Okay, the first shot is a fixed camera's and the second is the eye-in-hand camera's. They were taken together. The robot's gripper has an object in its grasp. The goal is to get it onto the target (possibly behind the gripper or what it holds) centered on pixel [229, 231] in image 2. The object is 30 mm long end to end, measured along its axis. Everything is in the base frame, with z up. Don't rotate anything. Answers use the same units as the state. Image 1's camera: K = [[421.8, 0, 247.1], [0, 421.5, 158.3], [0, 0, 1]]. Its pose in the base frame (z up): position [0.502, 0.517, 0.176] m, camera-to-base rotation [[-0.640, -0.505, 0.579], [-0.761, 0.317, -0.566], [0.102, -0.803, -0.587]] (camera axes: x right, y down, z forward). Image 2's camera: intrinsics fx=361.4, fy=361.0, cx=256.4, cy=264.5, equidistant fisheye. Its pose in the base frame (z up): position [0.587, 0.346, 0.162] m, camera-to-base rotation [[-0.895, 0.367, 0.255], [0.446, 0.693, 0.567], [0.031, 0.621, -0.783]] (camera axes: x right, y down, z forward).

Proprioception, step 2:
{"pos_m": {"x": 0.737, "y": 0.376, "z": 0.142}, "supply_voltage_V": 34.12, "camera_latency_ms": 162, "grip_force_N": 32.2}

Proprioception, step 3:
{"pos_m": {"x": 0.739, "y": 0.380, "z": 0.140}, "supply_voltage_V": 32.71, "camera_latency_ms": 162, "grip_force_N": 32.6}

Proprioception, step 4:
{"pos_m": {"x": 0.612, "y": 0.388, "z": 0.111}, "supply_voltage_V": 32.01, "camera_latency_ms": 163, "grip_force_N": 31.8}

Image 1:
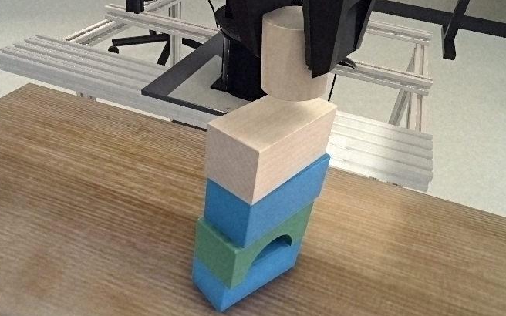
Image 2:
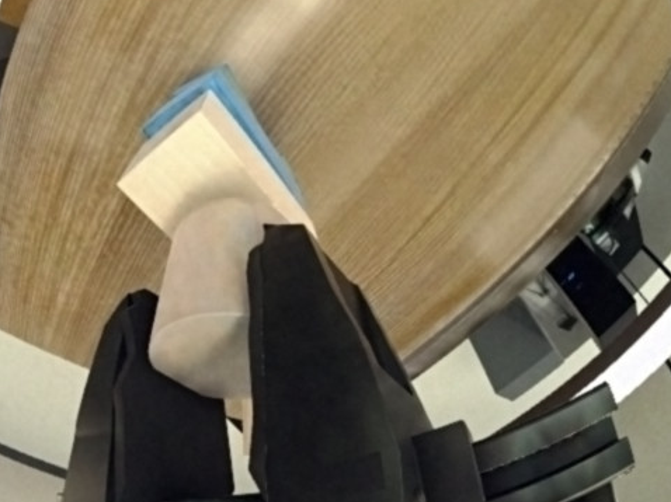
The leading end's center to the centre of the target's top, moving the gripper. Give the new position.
{"x": 0.616, "y": 0.391, "z": 0.096}

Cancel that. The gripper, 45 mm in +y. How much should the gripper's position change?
{"x": 0.000, "y": 0.045, "z": 0.000}

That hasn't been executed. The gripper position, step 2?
{"x": 0.737, "y": 0.376, "z": 0.142}
